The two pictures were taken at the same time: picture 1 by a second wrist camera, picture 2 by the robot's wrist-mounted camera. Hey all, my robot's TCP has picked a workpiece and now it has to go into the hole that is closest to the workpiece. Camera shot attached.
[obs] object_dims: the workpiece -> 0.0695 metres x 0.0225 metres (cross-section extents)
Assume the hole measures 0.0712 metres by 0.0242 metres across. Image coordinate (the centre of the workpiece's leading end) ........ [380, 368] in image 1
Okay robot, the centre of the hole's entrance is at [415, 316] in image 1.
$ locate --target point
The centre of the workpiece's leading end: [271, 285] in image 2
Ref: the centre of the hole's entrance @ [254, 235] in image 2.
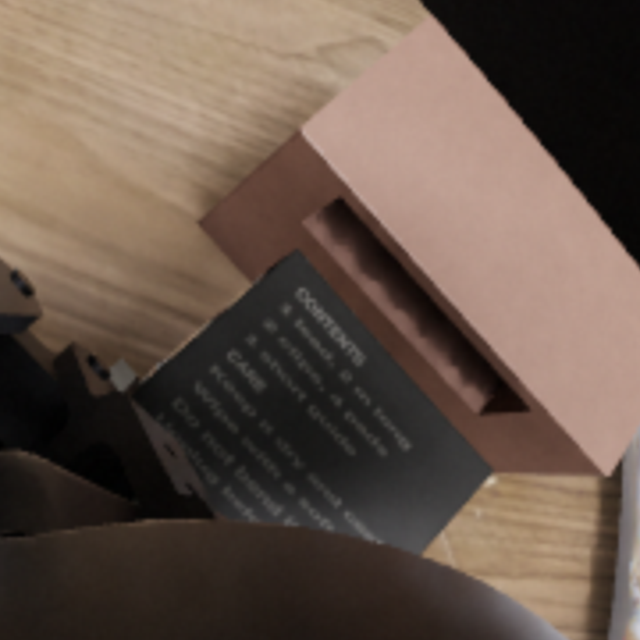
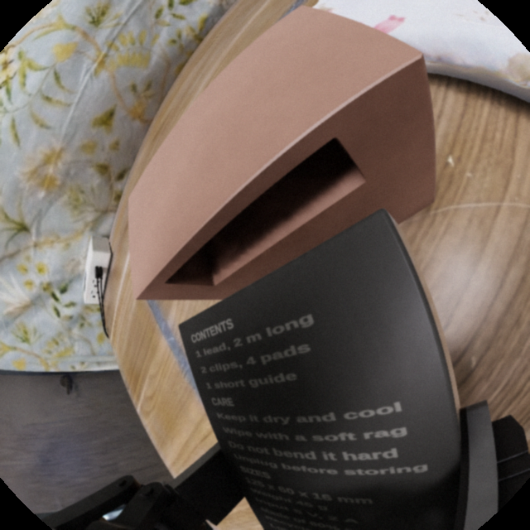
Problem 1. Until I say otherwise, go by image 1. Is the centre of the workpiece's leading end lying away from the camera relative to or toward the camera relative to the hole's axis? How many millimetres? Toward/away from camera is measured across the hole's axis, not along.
toward, 1.5 mm

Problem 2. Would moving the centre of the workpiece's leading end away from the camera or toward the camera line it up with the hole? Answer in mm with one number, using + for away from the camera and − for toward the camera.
1.5

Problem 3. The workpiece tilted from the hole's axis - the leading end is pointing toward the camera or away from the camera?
toward

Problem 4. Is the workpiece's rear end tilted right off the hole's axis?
no

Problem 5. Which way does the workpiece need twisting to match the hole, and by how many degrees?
Clockwise, 3°

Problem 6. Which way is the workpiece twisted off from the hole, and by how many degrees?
Counterclockwise, 3°
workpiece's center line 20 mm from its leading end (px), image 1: [322, 426]
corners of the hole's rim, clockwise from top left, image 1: [300, 221], [340, 196], [532, 411], [477, 415]
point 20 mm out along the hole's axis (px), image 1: [366, 373]
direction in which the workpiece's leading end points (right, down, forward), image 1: [0.67, -0.58, 0.46]
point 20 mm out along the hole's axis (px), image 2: [276, 297]
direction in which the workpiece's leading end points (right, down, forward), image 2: [-0.32, -0.91, 0.28]
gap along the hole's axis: 17.1 mm
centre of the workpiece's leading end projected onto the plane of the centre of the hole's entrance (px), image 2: [252, 232]
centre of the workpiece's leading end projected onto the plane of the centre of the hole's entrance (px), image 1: [422, 318]

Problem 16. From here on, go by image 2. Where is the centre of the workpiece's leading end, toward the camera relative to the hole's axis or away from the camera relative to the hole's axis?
toward

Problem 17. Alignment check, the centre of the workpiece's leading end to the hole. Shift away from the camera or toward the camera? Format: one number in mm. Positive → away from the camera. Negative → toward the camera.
2.2
